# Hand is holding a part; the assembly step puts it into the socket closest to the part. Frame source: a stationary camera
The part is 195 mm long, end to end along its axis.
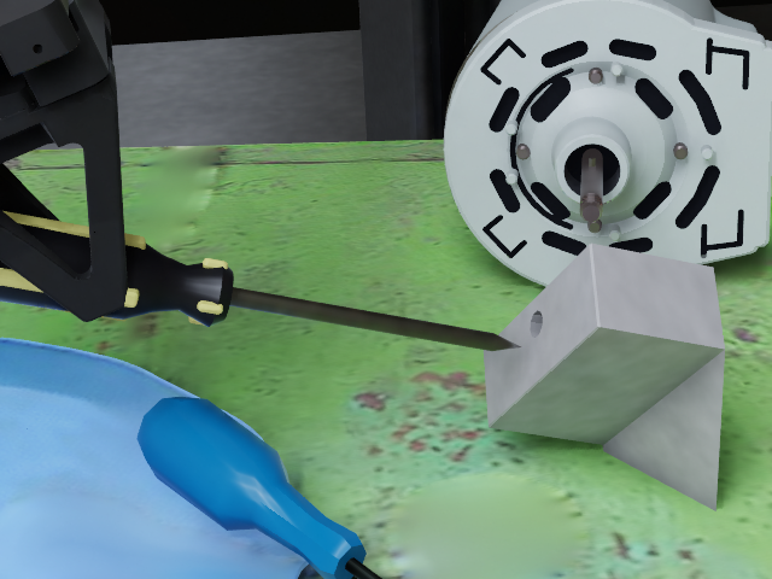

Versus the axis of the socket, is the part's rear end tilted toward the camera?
No
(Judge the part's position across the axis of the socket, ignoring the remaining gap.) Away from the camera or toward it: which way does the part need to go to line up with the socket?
away
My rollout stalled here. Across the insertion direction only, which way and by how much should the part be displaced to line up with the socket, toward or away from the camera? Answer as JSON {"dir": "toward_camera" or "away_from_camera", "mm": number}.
{"dir": "away_from_camera", "mm": 2.1}
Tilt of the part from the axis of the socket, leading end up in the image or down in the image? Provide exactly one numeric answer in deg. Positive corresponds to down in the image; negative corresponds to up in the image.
0
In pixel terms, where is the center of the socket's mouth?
[536, 324]
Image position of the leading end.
[521, 347]
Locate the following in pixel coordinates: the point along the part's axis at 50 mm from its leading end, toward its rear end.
[373, 321]
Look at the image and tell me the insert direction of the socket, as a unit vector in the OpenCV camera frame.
[0.92, 0.16, 0.35]
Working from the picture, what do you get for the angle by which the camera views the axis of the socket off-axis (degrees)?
64°
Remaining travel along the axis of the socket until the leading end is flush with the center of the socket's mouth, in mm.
4.7 mm
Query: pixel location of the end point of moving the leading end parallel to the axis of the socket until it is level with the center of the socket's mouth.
[534, 349]
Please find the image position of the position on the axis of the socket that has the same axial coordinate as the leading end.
[523, 321]
